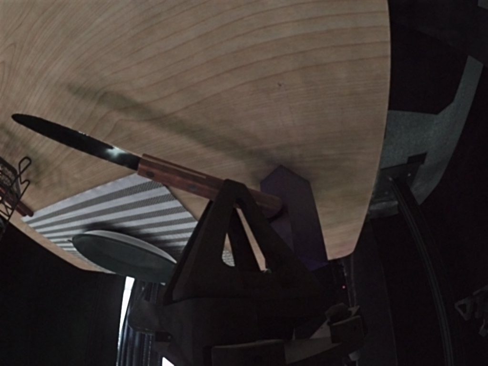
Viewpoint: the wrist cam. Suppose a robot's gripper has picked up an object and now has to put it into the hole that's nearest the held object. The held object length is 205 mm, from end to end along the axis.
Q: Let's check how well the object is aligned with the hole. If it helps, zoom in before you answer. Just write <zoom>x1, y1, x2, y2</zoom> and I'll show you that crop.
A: <zoom>230, 150, 330, 250</zoom>
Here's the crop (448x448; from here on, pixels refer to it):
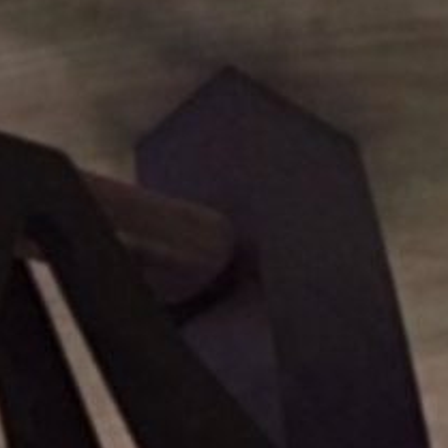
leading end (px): [211, 263]
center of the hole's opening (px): [198, 285]
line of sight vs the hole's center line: 53 degrees
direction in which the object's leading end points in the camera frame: [0.87, 0.31, 0.39]
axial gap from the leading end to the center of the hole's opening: 2 mm
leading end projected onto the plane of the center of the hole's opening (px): [219, 267]

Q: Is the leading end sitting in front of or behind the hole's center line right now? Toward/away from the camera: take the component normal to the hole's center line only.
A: in front

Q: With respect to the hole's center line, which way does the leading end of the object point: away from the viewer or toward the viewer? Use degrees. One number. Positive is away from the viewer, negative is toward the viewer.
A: -4

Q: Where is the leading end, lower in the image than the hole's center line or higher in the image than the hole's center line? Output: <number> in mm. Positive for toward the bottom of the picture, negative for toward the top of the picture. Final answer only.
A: -4

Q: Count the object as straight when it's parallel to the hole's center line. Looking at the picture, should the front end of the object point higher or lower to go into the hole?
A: lower
